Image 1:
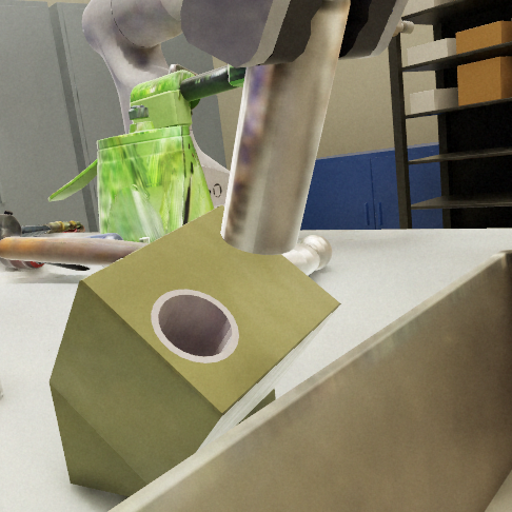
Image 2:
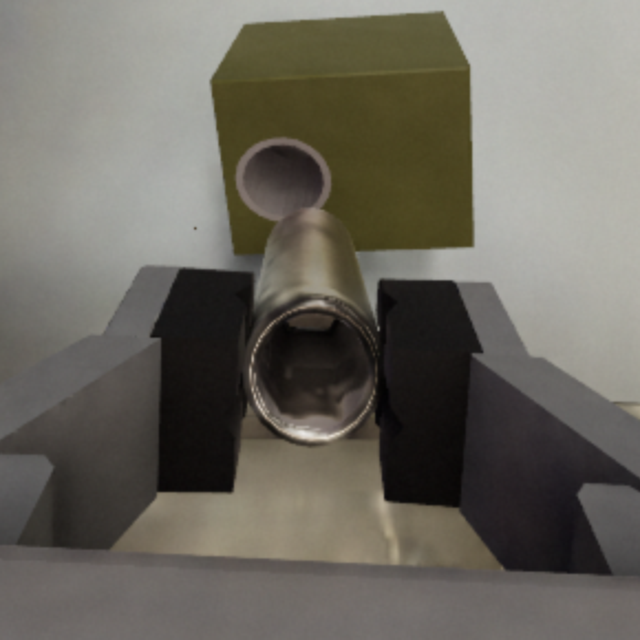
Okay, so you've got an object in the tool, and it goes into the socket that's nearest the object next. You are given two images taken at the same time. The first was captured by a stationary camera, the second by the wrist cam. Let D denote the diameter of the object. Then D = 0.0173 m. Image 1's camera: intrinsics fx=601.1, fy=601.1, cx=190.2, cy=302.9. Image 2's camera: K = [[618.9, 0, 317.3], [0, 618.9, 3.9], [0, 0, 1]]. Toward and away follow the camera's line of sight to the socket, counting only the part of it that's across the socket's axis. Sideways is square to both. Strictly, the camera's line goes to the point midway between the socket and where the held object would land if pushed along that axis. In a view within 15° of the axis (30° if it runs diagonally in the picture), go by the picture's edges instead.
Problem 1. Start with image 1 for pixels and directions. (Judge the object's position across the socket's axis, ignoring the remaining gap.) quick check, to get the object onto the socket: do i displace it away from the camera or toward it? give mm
toward the camera, 7.7 mm

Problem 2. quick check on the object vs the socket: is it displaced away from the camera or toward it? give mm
away from the camera, 7.7 mm
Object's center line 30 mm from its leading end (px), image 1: (283, 102)
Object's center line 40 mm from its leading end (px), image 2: (312, 337)
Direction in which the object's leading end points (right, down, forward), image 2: [-0.02, 0.11, 0.99]
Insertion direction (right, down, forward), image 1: [-0.33, 0.63, 0.70]
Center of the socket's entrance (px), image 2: (283, 180)
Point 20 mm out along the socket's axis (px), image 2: (272, 232)
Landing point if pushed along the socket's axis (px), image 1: (216, 311)

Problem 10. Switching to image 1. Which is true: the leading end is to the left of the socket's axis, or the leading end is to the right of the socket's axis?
Right
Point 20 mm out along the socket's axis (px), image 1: (225, 269)

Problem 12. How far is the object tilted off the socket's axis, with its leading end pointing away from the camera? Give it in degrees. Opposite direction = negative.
-13

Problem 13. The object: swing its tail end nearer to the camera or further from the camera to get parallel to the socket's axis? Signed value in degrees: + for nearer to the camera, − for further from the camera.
13
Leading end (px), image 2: (309, 251)
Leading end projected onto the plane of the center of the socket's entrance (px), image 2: (317, 181)
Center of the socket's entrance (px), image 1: (195, 324)
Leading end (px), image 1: (258, 240)

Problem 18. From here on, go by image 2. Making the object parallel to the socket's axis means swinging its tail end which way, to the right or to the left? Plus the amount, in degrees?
Left, 1°

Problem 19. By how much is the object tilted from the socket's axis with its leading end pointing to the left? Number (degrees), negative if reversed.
1
